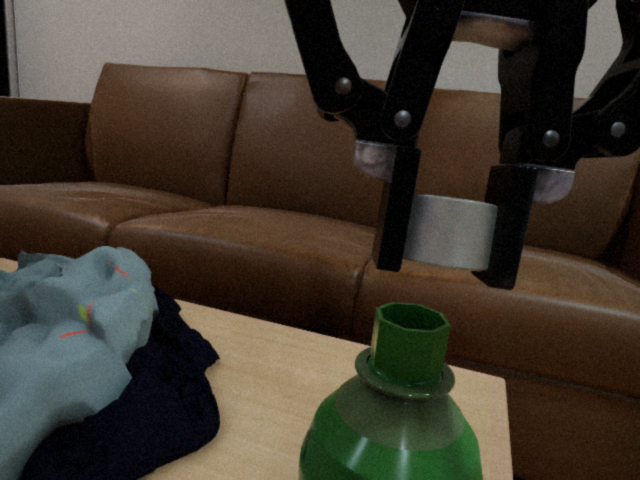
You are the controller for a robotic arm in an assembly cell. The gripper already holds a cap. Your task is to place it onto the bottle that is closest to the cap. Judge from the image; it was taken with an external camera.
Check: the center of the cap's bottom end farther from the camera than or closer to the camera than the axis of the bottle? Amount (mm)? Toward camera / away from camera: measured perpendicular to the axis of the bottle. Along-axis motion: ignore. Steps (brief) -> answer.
Bottom at [439, 262], bottle at [412, 316]
Gap along the axis ≈ 18.7 mm
Pushed straight on, it lands at [430, 316]
Its miss has a component of 3.6 px farther from the camera
Scale that way ≈ 1.13 px/mm
Offset = 3.6 / 1.13 = 3.2 mm
Answer: 3.2 mm farther

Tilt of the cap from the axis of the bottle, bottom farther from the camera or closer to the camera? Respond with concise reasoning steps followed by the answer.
If it were straight, the cap would be seen about 75° from end-on
It's seen about 85° from end-on
Its back end leans 85 - 75 = 10° farther from the camera, so its bottom points closer to the camera
Answer: Closer
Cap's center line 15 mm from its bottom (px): [446, 216]
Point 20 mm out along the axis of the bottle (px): [421, 258]
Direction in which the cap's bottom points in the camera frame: [-0.14, 0.99, 0.07]
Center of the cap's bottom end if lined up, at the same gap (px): [420, 262]
